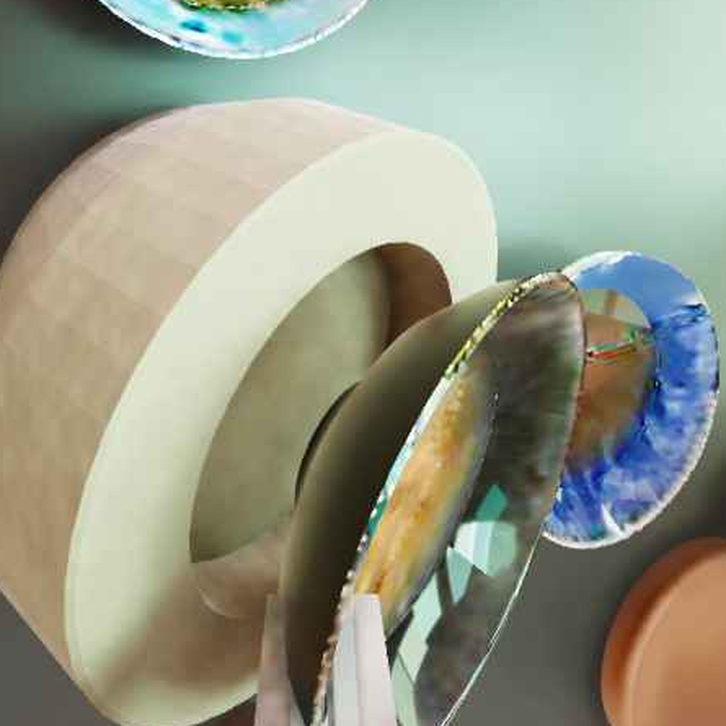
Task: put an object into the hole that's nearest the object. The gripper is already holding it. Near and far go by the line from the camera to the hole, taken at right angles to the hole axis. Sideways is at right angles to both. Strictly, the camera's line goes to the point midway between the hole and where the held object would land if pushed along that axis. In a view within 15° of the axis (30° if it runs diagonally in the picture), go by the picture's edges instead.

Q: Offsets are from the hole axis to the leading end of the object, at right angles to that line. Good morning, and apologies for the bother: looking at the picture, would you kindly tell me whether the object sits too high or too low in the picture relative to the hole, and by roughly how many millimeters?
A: Too low, by 4 mm
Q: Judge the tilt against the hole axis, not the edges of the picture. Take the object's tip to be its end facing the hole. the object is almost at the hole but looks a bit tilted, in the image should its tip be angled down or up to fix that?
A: its tip should be angled up.
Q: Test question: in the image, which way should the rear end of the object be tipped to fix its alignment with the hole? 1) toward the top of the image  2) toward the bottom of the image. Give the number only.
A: 2
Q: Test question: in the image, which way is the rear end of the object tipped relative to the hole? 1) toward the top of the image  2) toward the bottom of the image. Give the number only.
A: 1
